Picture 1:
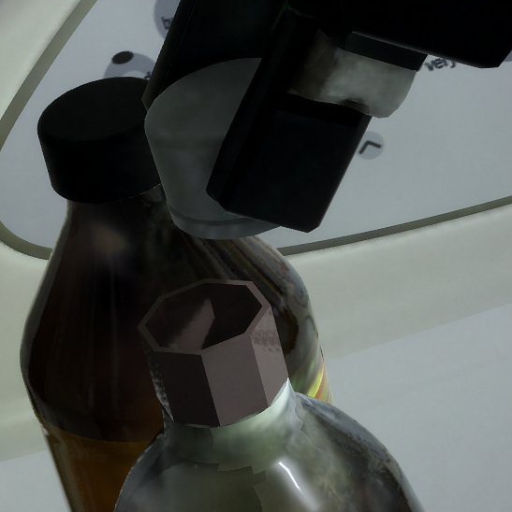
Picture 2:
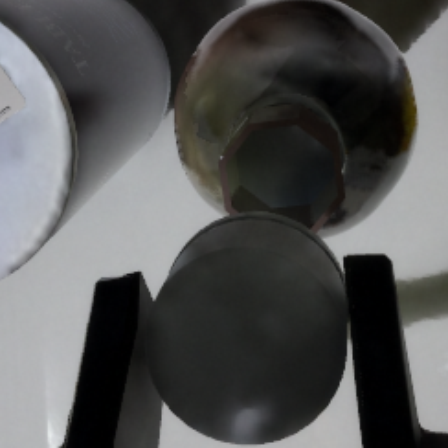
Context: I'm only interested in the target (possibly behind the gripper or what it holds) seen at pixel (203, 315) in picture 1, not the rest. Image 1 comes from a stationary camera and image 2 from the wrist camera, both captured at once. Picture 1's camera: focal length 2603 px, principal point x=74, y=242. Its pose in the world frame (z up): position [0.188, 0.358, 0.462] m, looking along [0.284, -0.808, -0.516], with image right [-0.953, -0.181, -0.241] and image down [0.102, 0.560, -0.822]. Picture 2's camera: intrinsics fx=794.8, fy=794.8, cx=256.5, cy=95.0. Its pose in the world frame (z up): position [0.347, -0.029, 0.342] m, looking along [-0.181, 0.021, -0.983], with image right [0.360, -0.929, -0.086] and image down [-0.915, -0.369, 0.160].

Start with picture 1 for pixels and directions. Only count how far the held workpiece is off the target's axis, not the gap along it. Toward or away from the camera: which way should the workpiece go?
Away from the camera
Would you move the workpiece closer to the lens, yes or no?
No
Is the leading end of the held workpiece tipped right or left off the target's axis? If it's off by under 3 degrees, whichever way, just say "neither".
Right
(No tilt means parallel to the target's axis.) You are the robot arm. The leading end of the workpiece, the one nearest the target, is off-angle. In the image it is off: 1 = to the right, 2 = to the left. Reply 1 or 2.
1
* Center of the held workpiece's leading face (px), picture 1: x=251, y=191
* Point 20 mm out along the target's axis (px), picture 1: x=179, y=228
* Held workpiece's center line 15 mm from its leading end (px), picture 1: x=229, y=123
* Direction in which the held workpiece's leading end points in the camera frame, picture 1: [0.30, 0.81, 0.51]
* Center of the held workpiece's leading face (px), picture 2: x=256, y=300
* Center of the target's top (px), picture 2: x=281, y=180
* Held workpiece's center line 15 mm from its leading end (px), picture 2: x=249, y=336
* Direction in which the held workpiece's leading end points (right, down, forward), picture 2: [0.08, -0.10, 0.99]
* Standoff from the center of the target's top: 24.6 mm
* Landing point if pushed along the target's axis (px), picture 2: x=267, y=249
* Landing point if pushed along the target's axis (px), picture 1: x=278, y=300
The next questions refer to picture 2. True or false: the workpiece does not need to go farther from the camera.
True
